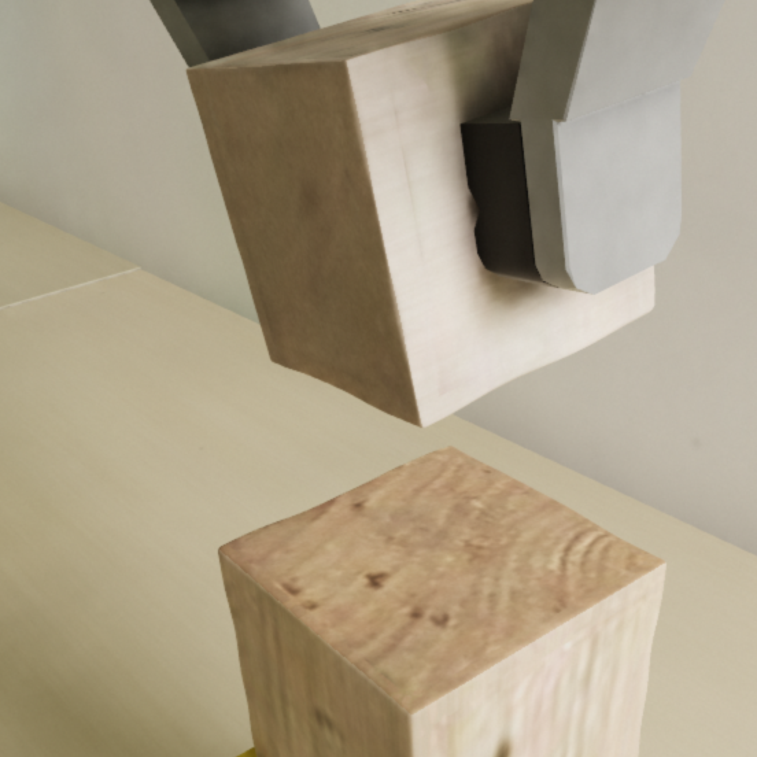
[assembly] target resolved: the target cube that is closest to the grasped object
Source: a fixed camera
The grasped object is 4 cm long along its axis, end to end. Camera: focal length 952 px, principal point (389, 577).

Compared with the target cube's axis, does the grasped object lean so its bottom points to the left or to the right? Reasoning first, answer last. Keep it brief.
Bottom at (453, 338)
30 mm back along its center line: (413, 111)
If it were straight, that would be at (452, 107)
The difference has a component of 38.1 px to the left
At about 8.05 px/mm, that's 38.1 / 8.05 = 4.7 mm
Its back end leans asin(4.7 / 30) = 9° that way, so its bottom points to the right
So: right

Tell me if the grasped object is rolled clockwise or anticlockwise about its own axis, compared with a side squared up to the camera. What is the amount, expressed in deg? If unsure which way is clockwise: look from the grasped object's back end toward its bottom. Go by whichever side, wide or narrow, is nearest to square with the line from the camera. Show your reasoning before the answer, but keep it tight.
Across its bottom, its midline runs from (337, 392) to (558, 289)
Square to the camera, that would run from (317, 365) to (594, 309)
So it's rolled about 34° anticlockwise
So: 34° anticlockwise

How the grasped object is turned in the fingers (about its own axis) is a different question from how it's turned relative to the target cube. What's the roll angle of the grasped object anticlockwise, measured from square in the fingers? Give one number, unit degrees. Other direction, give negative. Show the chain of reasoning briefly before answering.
Across its bottom, its midline runs from (337, 392) to (558, 289)
Square in the fingers, that would run from (341, 394) to (554, 288)
So it's rolled about 3° clockwise
So: -3

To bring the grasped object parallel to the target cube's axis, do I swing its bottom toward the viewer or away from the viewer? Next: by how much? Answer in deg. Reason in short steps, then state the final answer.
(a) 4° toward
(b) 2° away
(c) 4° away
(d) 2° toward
If it were straight, the grasped object would be seen about 67° from end-on
It's seen about 69° from end-on
Its back end leans 69 - 67 = 2° away from the viewer, so its bottom points toward the viewer
So: b

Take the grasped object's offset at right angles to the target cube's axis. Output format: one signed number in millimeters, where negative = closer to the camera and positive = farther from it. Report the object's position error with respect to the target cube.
9.5

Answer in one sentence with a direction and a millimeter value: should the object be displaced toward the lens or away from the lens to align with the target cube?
It should be displaced 9.5 mm toward the lens.

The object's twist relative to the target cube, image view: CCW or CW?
CW
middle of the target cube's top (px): (435, 552)
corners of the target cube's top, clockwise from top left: (212, 546), (451, 441), (671, 559), (411, 717)
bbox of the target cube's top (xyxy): [212, 441, 671, 717]
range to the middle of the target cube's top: 14.7 cm
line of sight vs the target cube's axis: 55°
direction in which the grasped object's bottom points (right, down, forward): [0.20, 0.80, 0.56]
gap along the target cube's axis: 30.7 mm
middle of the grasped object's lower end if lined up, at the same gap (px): (430, 367)
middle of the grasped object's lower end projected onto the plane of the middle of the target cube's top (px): (455, 518)
